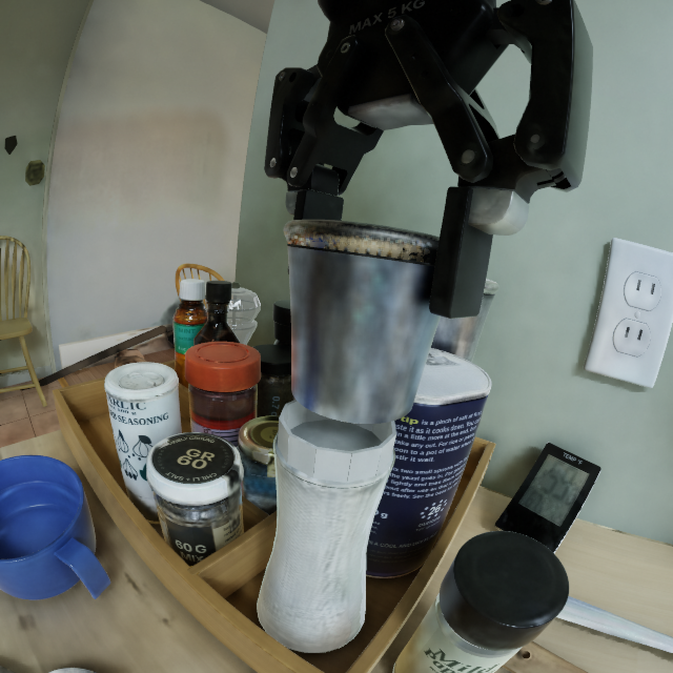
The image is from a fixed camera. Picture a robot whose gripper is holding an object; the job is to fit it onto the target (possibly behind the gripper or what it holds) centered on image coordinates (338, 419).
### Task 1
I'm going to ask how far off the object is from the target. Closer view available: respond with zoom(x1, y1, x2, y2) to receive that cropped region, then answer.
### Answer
zoom(160, 190, 490, 520)
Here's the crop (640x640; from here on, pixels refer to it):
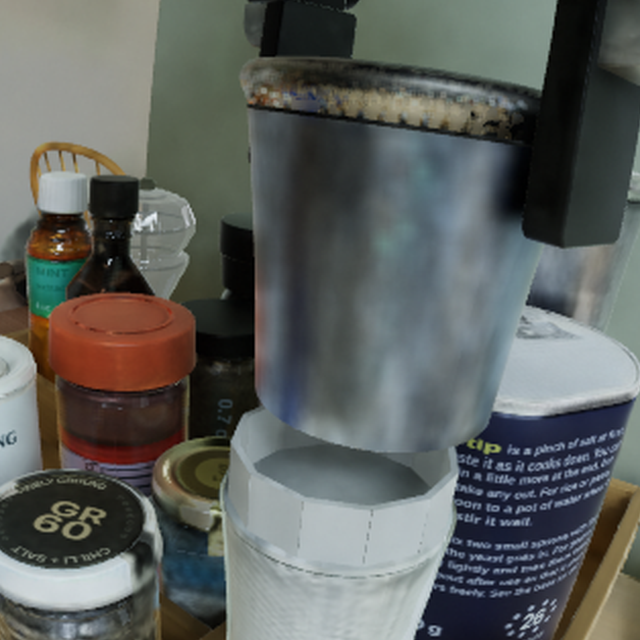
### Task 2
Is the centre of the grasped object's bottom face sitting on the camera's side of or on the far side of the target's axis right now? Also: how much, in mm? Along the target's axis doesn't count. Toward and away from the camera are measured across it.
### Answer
11.3 mm to the far side
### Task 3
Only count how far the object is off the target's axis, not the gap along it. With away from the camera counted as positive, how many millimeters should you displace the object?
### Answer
-11.3 mm
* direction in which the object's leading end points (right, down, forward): [-0.12, 0.96, 0.26]
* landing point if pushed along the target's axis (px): (369, 419)
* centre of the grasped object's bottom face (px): (373, 394)
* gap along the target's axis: 5.8 mm
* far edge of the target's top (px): (354, 395)
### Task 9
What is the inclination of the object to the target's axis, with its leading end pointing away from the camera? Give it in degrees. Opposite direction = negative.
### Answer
-1
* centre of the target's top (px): (346, 443)
